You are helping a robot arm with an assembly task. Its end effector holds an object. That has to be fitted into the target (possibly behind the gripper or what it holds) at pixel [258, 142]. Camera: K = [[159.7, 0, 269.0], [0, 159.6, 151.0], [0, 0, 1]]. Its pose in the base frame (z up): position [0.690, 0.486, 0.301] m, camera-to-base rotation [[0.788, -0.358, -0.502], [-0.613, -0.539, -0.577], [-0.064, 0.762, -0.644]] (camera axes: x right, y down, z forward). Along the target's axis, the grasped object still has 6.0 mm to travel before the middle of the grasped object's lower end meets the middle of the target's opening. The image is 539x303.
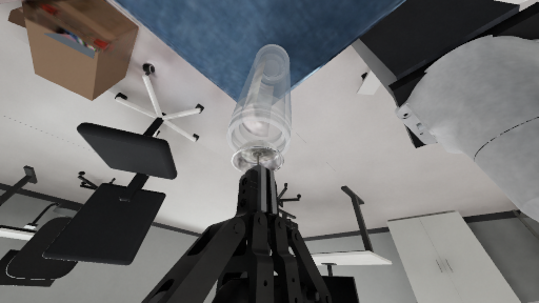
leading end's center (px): (258, 149)
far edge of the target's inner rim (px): (256, 159)
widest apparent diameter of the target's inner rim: 56 px
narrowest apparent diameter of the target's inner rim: 37 px
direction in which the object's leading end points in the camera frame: [-0.04, -0.81, 0.58]
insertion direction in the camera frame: [0.06, -0.76, 0.64]
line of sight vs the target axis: 47°
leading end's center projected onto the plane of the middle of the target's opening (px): (258, 145)
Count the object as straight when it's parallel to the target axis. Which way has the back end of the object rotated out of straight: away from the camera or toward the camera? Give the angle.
Away from the camera, 4°
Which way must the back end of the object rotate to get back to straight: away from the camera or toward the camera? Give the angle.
Toward the camera, 4°
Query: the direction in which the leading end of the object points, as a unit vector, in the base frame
[-0.03, 0.12, -0.99]
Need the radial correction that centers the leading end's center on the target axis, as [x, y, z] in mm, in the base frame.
[1.9, 2.6, 0.0]
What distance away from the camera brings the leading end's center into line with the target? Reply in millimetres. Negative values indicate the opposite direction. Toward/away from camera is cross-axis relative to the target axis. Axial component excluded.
-3.2
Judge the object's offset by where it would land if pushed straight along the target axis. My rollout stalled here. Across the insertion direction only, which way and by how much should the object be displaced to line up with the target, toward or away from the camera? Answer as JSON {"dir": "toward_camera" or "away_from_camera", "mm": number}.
{"dir": "toward_camera", "mm": 3.2}
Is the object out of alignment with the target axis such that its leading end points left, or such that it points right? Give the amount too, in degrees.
left, 6°
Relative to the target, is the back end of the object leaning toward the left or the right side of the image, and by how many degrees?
Toward the right side, 6 degrees
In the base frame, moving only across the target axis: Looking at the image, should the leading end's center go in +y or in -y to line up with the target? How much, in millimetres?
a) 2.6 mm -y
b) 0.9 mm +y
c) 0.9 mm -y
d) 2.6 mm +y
d
